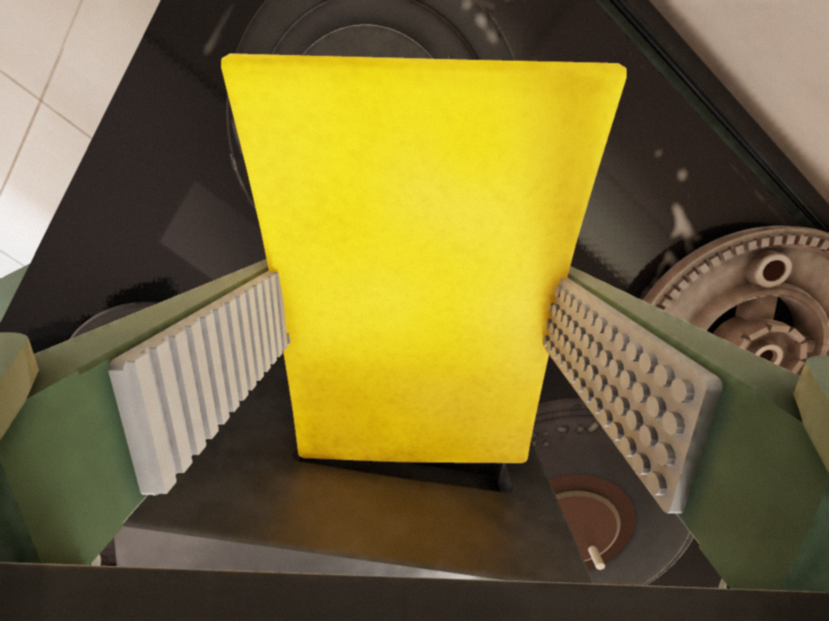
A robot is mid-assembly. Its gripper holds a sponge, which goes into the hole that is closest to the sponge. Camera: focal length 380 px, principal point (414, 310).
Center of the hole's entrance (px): (404, 457)
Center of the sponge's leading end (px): (413, 441)
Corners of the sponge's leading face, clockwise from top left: (311, 418), (515, 423), (527, 467), (297, 461)
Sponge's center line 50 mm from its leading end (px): (416, 327)
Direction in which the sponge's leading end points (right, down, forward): [-0.02, 0.86, 0.50]
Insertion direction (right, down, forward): [-0.17, 0.94, 0.31]
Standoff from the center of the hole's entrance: 10.0 mm
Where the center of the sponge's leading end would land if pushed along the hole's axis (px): (408, 463)
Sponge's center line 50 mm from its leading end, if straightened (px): (439, 315)

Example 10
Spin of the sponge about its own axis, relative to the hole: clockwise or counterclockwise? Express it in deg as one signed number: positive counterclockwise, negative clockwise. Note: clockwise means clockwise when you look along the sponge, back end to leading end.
1

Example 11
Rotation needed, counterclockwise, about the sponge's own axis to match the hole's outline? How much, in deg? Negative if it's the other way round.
-1

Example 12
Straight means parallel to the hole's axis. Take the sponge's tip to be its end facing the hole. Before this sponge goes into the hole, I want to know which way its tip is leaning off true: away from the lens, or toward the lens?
Away from the lens

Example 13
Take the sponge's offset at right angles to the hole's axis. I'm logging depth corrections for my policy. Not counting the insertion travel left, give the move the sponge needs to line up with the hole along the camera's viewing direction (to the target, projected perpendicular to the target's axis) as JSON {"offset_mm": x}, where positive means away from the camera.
{"offset_mm": 2.6}

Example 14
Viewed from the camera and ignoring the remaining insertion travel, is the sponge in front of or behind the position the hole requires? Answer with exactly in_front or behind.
in_front
